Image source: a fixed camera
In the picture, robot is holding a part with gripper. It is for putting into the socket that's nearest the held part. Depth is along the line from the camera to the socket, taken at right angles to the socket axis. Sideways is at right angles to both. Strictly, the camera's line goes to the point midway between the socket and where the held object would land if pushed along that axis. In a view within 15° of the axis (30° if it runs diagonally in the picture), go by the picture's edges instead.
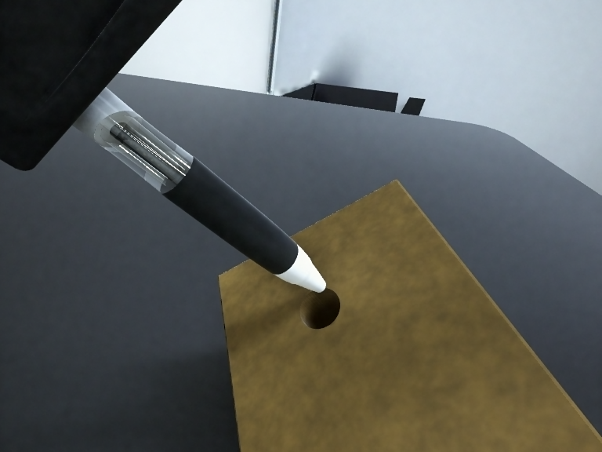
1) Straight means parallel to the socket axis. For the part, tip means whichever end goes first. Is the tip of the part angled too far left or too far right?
Too far right

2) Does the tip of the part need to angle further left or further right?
Further left

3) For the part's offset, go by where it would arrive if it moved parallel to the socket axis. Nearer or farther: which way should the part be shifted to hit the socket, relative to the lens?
Nearer

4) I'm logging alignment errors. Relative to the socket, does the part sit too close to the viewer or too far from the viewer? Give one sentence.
It sits too far from the viewer.

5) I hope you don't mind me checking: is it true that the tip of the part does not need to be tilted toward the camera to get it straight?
Yes
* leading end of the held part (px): [321, 286]
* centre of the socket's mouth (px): [319, 307]
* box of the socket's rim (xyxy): [299, 287, 340, 329]
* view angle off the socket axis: 32°
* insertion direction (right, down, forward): [0.41, 0.57, 0.71]
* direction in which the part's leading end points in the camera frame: [0.59, 0.54, 0.60]
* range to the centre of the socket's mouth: 10.6 cm
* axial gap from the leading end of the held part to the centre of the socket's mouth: 2 mm
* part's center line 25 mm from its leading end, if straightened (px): [284, 242]
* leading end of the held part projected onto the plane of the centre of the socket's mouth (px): [323, 290]
